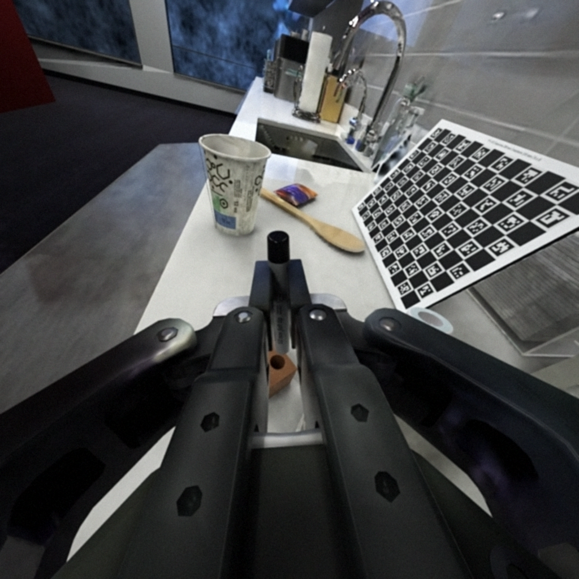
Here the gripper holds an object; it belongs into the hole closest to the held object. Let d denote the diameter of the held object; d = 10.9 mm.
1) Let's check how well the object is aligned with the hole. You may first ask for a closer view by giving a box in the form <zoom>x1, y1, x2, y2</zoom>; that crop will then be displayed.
<zoom>210, 290, 310, 390</zoom>
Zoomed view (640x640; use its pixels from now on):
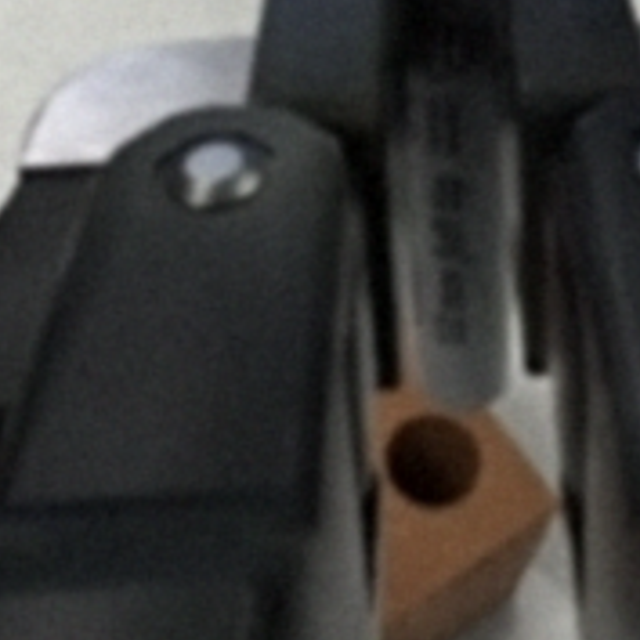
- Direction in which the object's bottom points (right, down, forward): [-0.01, 0.69, 0.72]
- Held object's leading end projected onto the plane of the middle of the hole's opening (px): (419, 489)
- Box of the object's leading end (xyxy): [412, 321, 513, 413]
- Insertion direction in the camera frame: [-0.20, 0.68, 0.71]

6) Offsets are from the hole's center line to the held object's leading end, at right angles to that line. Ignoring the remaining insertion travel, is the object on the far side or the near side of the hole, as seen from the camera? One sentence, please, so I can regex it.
It is on the near side.

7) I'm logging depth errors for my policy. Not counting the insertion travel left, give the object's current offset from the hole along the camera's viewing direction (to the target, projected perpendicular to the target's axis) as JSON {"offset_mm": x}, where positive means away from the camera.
{"offset_mm": -4.3}
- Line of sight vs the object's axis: 29°
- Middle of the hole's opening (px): (433, 460)

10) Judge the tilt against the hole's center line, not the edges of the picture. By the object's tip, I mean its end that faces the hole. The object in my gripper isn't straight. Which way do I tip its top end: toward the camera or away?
Away from the camera.
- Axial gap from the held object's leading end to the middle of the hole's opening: 31.3 mm
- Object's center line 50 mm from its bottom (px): (452, 64)
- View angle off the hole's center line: 26°
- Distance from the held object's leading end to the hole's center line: 4.3 mm
